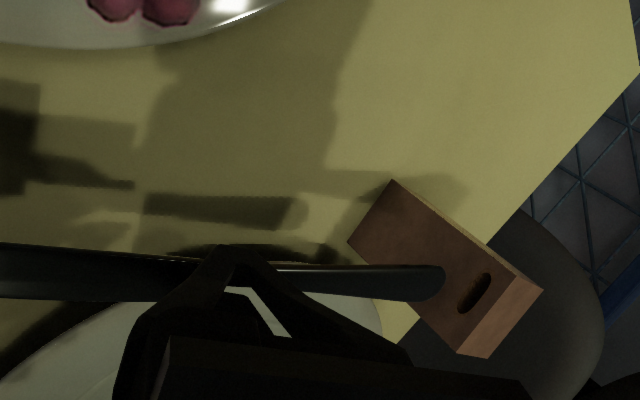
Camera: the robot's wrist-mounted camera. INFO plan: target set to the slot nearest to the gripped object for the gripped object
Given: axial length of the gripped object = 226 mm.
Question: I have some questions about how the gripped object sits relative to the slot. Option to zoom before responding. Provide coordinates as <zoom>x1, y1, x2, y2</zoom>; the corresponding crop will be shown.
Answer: <zoom>320, 130, 560, 370</zoom>
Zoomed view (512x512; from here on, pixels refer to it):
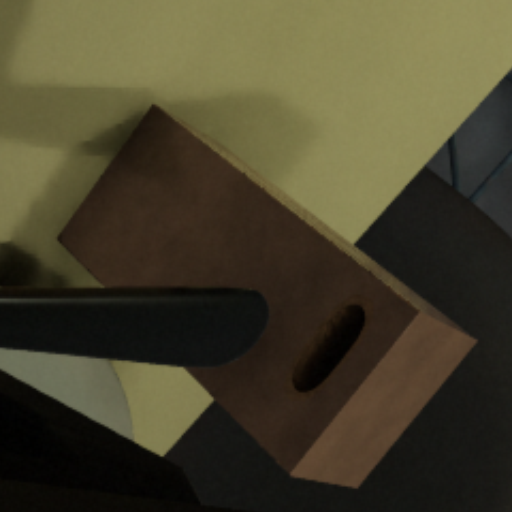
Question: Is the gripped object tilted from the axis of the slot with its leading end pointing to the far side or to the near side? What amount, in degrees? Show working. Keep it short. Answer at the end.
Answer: Leading end at x=262, y=329
50 mm back along its center line: x=81, y=323
If it were straight, that would be at x=135, y=282
The difference has a component of 43.7 px to the far side
At about 4.3 px/mm, that's 43.7 / 4.3 = 10.2 mm
Its back end leans asin(10.2 / 50) = 12° that way, so its leading end points to the near side
Final answer: Near side, 12°
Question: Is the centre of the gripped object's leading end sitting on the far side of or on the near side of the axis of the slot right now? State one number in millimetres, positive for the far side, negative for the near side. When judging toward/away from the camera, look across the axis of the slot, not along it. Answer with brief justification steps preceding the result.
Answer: Leading end at x=262, y=329, slot at x=328, y=348
Gap along the axis ≈ 25.0 mm
Pushed straight in, it lands at x=313, y=348
Its miss has a component of 14.1 px to the far side
Scale that way ≈ 4.08 px/mm
Offset = 14.1 / 4.08 = 3.5 mm
Final answer: 3.5
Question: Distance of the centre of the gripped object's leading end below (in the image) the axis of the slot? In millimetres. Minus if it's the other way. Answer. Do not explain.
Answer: 1.3
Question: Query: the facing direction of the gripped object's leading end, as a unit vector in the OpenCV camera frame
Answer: [0.83, 0.12, 0.55]
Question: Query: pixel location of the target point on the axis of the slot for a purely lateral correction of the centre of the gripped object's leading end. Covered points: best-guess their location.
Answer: x=278, y=329
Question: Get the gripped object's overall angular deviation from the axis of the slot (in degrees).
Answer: 17°
